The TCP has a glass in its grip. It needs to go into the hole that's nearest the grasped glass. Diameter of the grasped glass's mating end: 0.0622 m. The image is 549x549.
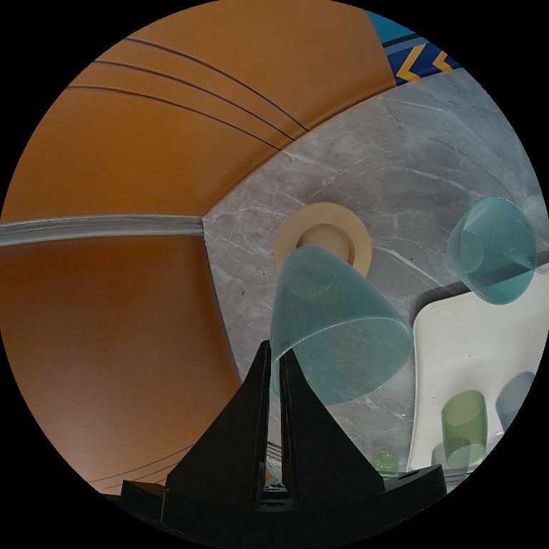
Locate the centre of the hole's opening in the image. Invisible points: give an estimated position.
(326, 254)
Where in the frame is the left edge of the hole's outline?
(295, 254)
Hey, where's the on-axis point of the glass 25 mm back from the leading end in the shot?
(314, 285)
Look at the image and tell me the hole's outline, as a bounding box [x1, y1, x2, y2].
[295, 222, 355, 285]
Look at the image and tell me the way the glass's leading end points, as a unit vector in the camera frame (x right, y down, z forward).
[-0.02, -0.46, 0.89]
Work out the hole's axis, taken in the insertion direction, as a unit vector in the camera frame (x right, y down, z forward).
[-0.02, -0.24, 0.97]
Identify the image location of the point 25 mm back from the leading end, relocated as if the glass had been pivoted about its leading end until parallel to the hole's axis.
(314, 278)
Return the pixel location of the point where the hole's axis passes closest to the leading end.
(329, 256)
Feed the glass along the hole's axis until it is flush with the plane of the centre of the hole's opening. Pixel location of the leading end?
(307, 269)
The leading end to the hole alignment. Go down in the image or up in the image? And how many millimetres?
16 mm up
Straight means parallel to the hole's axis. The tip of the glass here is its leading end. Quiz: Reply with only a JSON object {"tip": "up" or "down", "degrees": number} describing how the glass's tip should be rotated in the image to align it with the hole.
{"tip": "down", "degrees": 13}
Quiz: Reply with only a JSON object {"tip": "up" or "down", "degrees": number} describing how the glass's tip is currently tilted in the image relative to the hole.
{"tip": "up", "degrees": 13}
